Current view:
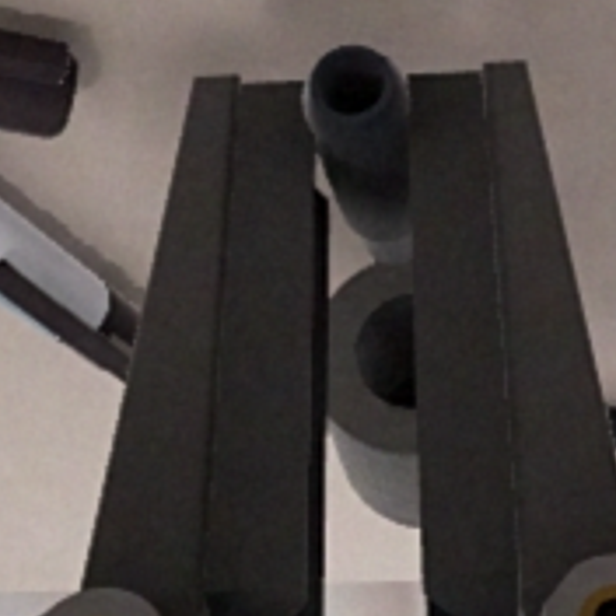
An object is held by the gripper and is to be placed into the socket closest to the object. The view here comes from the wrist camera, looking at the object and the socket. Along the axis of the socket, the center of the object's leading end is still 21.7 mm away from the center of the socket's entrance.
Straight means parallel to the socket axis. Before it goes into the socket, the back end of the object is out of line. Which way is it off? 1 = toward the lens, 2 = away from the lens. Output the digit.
1
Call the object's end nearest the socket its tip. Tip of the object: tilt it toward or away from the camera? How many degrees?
Toward, 9°
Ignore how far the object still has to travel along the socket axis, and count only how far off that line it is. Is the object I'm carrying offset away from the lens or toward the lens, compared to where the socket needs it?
It's offset away from the lens.
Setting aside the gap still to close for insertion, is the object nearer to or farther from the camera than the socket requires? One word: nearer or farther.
farther
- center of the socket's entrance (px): (415, 349)
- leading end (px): (394, 232)
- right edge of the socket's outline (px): (474, 335)
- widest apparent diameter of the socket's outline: 122 px
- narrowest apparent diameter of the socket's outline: 113 px
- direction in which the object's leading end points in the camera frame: [0.01, 0.41, 0.91]
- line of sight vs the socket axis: 22 deg
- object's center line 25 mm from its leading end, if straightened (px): (373, 134)
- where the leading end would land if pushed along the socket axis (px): (408, 302)
